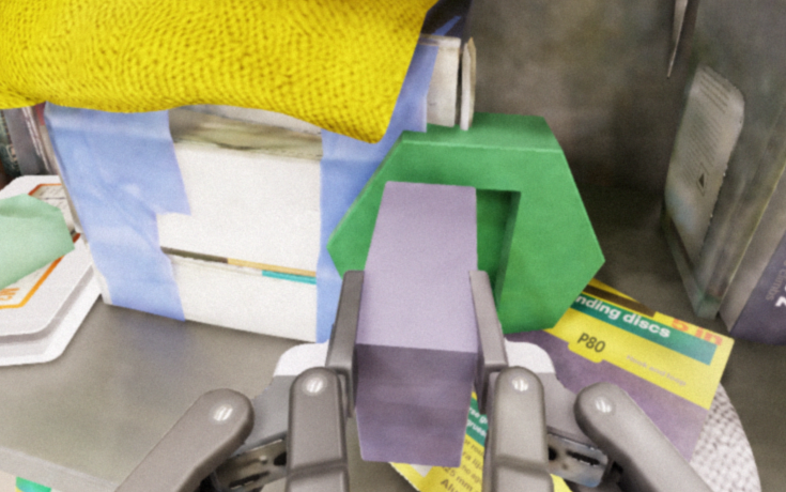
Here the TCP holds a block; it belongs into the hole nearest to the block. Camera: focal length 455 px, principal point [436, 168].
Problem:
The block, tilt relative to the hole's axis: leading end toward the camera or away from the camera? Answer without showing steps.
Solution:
Toward

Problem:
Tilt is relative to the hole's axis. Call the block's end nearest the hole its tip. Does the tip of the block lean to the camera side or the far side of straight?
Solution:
It leans to the camera side, by 6°.

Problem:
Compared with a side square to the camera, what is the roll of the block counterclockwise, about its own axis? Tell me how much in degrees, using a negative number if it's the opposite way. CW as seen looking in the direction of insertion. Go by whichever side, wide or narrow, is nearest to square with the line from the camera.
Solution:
+3

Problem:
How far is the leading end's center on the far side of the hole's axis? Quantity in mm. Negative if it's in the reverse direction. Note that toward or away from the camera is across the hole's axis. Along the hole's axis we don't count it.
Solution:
-20.2

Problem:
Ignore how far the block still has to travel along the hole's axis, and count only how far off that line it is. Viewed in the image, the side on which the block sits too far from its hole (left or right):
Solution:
Left

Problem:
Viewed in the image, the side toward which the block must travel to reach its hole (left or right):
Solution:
Right

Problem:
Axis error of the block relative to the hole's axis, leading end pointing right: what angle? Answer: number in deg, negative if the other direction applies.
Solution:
+5

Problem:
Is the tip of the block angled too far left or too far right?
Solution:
Too far right

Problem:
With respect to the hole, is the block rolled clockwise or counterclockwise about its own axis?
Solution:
Counterclockwise

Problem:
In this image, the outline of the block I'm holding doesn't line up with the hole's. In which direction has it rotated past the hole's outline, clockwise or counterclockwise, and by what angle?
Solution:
Counterclockwise, 2°.

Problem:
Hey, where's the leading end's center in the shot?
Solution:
[428, 248]

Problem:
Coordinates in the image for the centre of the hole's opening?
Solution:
[467, 255]

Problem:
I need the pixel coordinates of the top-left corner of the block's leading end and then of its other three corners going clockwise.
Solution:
[385, 180], [476, 186], [462, 303], [389, 298]

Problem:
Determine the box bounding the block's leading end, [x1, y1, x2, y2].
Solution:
[385, 180, 476, 303]

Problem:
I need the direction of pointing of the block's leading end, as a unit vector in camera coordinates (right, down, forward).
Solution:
[0.06, -0.58, 0.81]

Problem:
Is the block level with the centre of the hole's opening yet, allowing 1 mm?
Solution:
No

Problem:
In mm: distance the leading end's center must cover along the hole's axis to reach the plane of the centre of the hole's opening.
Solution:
18.0 mm

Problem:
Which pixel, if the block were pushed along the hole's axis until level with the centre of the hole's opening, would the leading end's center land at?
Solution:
[428, 224]
